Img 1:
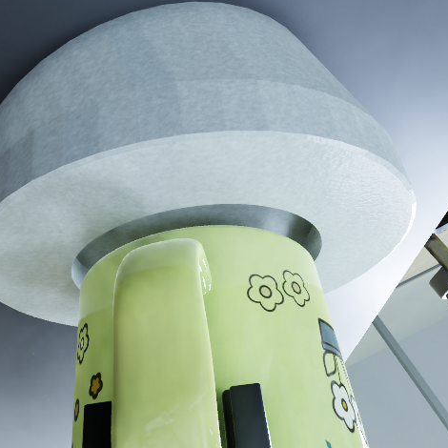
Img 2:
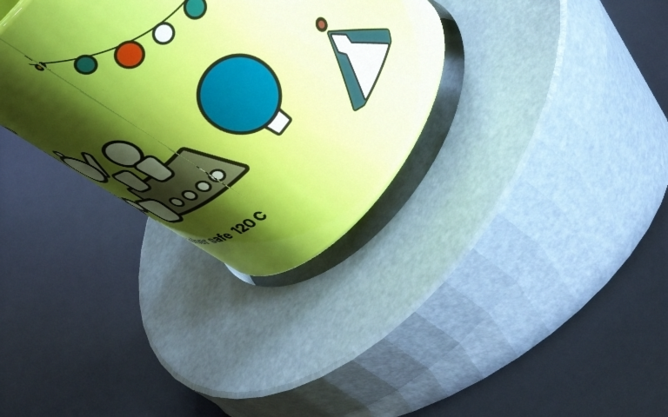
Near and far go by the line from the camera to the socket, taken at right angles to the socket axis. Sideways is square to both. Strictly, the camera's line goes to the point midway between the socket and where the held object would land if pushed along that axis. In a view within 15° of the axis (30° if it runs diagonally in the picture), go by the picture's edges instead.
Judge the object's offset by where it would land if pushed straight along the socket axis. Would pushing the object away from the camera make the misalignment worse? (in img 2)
No

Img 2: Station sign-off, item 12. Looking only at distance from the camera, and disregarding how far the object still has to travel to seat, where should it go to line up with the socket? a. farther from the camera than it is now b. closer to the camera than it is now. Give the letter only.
a

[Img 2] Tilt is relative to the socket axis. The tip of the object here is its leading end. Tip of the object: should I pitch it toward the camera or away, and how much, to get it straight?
Away, 5°
